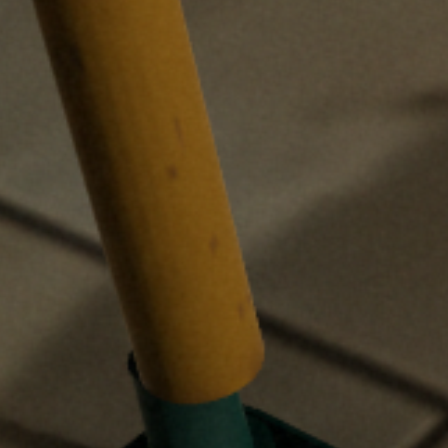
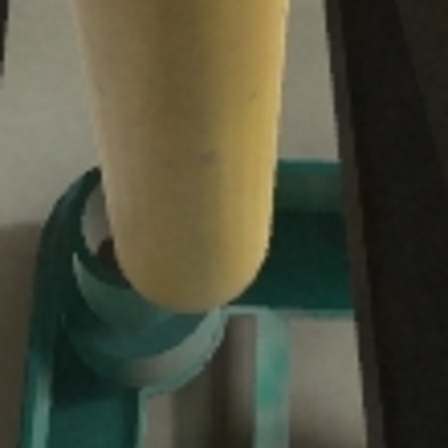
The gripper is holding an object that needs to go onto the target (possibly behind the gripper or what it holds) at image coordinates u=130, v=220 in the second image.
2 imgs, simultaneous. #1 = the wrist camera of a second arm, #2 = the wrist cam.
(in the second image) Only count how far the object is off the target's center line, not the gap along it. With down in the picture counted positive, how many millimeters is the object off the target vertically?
1 mm

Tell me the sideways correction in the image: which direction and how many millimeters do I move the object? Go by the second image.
Left, 8 mm
